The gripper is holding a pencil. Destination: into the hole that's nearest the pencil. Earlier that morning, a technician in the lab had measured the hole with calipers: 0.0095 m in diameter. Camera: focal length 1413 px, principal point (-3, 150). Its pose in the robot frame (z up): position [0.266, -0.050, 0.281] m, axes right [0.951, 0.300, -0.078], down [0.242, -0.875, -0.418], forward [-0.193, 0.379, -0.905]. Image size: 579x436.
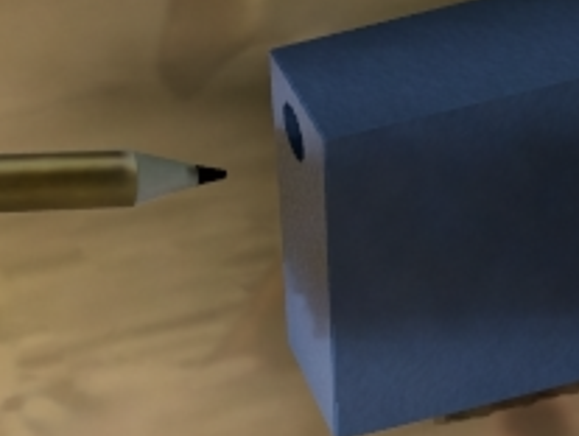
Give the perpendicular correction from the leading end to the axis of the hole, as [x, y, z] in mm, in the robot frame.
[-2.6, 4.4, -2.7]
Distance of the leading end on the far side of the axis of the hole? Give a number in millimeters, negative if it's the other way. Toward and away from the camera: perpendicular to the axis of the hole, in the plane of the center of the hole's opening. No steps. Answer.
-4.5
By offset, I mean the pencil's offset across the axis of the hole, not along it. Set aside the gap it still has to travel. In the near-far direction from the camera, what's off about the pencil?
It's too near the camera.
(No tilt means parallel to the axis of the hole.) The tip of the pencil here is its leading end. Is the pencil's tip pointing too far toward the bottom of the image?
Yes
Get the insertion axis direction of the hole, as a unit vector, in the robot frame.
[0.86, 0.51, 0.00]
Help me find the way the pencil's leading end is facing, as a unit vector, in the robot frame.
[0.91, 0.37, -0.16]
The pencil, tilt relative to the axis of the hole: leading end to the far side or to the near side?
Far side
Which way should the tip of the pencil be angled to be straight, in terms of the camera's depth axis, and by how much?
Toward the camera, 5°
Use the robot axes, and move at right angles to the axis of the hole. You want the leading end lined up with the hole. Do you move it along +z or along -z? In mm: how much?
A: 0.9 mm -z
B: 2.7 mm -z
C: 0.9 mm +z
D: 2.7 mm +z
B
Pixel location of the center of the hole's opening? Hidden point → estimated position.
(293, 132)
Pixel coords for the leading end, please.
(228, 174)
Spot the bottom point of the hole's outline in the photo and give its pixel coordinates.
(301, 162)
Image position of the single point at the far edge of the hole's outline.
(286, 134)
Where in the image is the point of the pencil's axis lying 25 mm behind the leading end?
(60, 180)
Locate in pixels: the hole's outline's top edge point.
(285, 101)
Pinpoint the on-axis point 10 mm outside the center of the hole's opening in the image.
(229, 147)
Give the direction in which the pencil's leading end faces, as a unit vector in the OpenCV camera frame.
[0.99, -0.04, 0.11]
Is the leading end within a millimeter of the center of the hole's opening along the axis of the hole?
No
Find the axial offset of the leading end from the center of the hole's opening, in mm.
12.0 mm
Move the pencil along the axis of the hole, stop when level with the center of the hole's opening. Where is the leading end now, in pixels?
(306, 154)
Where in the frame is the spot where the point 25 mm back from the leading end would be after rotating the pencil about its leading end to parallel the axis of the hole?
(63, 214)
